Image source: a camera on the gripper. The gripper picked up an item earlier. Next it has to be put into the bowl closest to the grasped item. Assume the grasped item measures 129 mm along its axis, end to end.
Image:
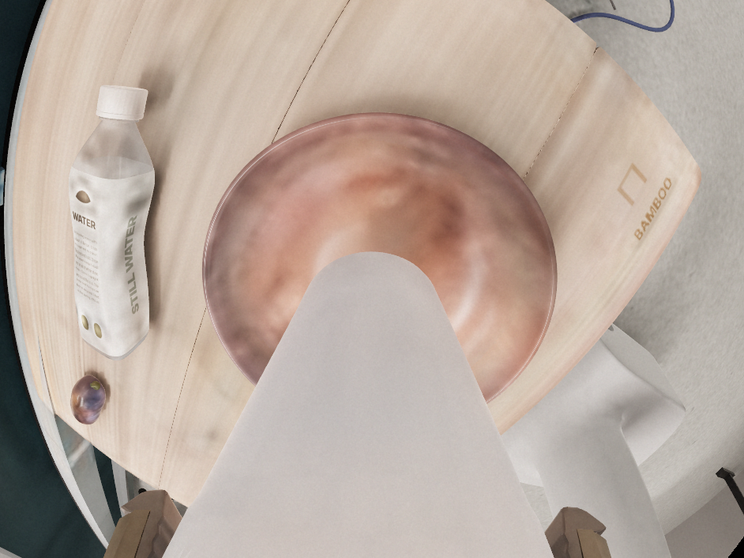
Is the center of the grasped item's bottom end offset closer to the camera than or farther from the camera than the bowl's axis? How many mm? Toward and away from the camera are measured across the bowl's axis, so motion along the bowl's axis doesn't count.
Closer, 16.9 mm
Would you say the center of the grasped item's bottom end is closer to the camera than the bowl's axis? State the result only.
Yes
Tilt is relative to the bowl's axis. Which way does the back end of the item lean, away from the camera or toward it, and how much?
Away from the camera, 11.2 degrees.
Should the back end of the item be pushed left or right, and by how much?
Left, 4.6°
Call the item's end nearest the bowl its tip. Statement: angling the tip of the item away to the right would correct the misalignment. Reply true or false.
true
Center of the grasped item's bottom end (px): (371, 306)
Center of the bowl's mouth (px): (375, 315)
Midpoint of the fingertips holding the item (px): (364, 531)
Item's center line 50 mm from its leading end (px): (369, 396)
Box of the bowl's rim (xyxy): [206, 120, 552, 433]
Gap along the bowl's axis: 20.0 mm
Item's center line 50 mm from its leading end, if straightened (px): (360, 377)
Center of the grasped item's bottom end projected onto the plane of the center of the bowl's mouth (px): (373, 287)
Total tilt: 12.1 degrees
